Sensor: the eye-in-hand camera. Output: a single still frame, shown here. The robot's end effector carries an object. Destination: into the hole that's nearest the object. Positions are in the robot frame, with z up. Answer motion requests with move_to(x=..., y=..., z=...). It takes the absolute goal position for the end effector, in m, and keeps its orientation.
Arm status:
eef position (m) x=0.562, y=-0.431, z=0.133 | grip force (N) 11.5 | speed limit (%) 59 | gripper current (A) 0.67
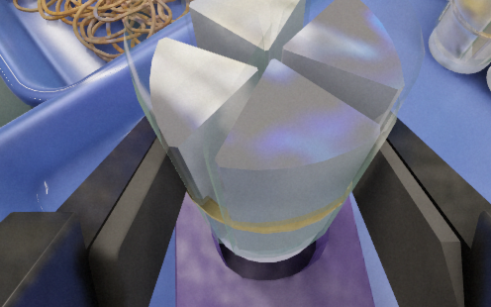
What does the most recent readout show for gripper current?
0.67 A
